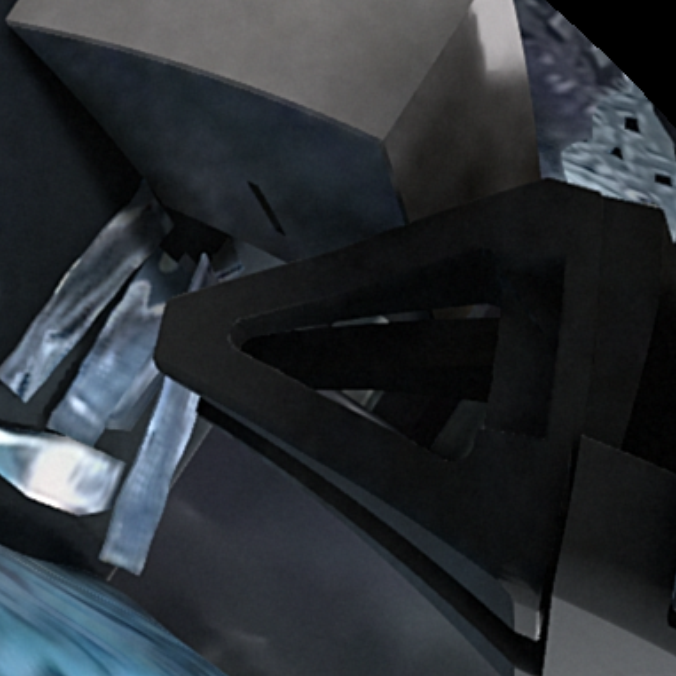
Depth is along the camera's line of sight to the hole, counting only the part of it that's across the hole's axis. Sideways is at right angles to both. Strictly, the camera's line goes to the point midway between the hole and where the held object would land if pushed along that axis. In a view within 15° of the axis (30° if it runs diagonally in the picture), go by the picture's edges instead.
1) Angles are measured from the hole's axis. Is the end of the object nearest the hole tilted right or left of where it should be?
left
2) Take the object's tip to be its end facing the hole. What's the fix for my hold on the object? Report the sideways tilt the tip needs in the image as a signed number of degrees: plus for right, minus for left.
13.6°
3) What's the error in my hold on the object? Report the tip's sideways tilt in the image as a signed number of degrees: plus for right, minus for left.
-13.6°
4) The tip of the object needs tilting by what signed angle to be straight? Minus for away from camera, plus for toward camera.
+9.3°
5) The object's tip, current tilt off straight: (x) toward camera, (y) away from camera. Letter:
y
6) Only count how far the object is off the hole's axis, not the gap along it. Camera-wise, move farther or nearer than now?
Nearer
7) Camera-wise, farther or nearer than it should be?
Farther
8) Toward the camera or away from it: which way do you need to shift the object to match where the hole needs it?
Toward
